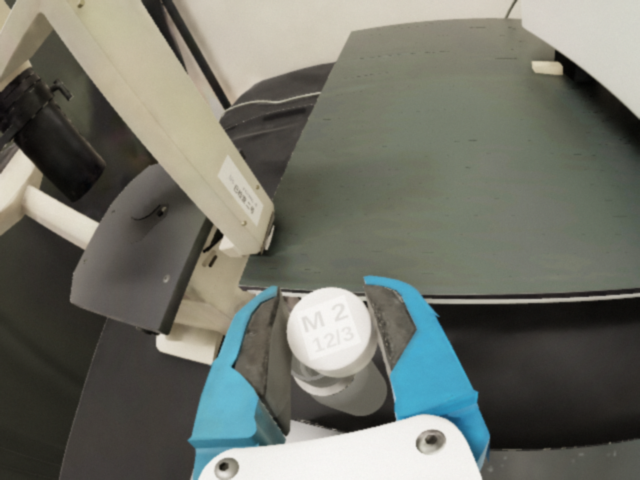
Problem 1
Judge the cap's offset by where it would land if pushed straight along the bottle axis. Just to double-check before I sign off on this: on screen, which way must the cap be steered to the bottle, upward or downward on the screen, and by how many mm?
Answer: Downward, 2.5 mm
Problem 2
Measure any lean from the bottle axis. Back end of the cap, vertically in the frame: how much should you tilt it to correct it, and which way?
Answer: 7°, up
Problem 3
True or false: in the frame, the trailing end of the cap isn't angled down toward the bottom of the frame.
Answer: False
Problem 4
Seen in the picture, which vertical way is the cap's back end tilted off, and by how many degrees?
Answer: Down, 7°
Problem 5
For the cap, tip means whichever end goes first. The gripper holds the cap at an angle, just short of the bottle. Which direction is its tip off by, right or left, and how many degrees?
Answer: Left, 3 degrees
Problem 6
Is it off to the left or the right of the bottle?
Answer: right
